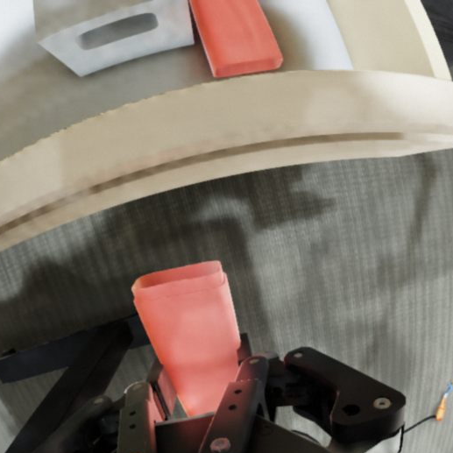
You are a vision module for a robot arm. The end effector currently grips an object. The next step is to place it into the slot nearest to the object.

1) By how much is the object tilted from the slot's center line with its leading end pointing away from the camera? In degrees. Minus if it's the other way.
-11
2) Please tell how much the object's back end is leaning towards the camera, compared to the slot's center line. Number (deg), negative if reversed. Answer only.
-11
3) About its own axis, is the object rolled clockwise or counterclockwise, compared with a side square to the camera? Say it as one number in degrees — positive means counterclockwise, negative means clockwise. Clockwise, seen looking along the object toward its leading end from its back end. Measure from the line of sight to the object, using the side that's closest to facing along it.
16
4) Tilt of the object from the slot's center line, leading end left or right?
Left
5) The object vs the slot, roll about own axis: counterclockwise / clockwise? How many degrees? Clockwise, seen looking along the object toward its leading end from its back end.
Counterclockwise, 5°
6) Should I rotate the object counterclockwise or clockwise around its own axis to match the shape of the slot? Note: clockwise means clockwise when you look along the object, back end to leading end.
Clockwise
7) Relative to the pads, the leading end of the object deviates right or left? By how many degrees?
Right, 2°
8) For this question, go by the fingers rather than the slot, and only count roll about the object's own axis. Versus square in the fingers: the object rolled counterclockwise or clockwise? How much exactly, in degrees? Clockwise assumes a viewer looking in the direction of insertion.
Counterclockwise, 6°
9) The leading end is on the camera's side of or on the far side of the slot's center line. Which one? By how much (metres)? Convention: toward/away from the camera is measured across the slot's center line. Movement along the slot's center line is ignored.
Camera's side, 0.0249 m
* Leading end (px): (175, 274)
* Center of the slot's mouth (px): (116, 31)
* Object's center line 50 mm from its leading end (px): (202, 357)
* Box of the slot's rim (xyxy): [75, 12, 158, 49]
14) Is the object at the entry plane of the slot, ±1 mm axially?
No
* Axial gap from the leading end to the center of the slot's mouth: 0.1439 m
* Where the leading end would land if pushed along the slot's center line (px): (114, 6)
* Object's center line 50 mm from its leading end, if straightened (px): (198, 368)
